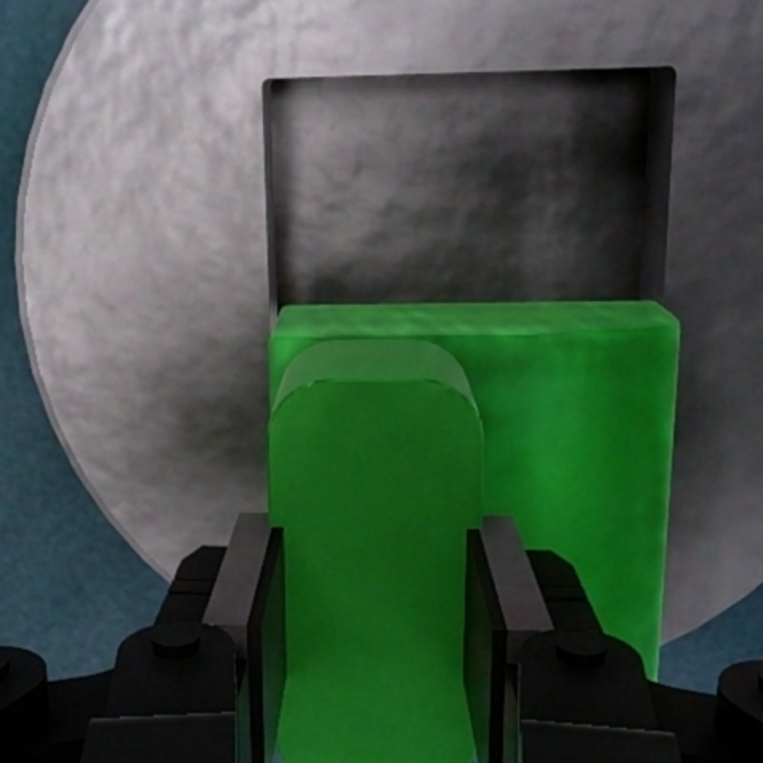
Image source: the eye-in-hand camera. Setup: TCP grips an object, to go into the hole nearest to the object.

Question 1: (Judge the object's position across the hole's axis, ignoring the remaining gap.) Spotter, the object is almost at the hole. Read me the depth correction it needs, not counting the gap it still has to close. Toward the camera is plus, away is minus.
+33.8 mm
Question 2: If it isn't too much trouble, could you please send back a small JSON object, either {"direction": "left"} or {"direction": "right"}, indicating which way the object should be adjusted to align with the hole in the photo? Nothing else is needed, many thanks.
{"direction": "right"}
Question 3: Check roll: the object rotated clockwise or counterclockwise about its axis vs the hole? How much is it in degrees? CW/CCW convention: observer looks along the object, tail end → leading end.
0°
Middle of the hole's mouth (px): (464,282)
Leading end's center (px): (463,483)
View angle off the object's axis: 21°
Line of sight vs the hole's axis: 11°
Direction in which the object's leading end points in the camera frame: [0.06, -0.25, 0.97]
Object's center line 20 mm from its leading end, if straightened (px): (474,526)
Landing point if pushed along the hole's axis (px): (463,479)
